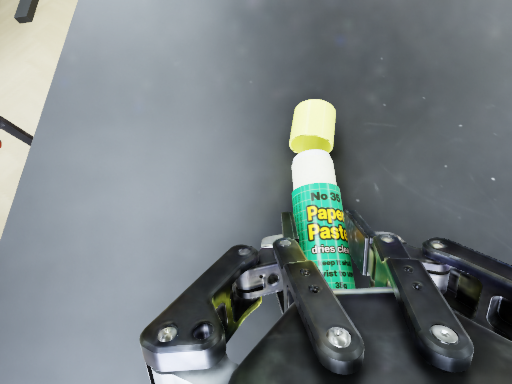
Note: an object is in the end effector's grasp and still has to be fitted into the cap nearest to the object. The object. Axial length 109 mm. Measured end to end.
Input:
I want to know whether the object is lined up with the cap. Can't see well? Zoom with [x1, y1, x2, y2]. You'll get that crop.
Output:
[180, 70, 410, 300]
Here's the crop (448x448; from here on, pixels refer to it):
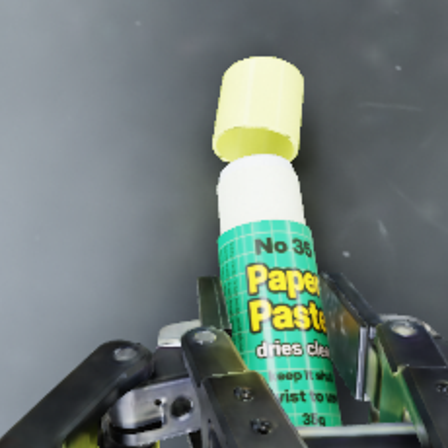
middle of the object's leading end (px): (255, 172)
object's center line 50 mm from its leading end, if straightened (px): (238, 314)
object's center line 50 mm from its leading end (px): (272, 314)
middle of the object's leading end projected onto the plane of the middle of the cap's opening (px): (259, 142)
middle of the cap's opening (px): (254, 149)
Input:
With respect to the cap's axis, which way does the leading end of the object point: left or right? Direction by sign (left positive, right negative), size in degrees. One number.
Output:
+12
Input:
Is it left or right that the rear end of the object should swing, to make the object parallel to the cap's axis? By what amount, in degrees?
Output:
left, 12°
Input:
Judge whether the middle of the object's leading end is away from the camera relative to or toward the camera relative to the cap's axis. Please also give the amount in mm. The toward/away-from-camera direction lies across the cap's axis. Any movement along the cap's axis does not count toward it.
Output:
toward, 4.5 mm
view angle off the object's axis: 61°
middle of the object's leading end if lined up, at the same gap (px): (250, 178)
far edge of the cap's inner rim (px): (252, 167)
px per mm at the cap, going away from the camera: 1.5
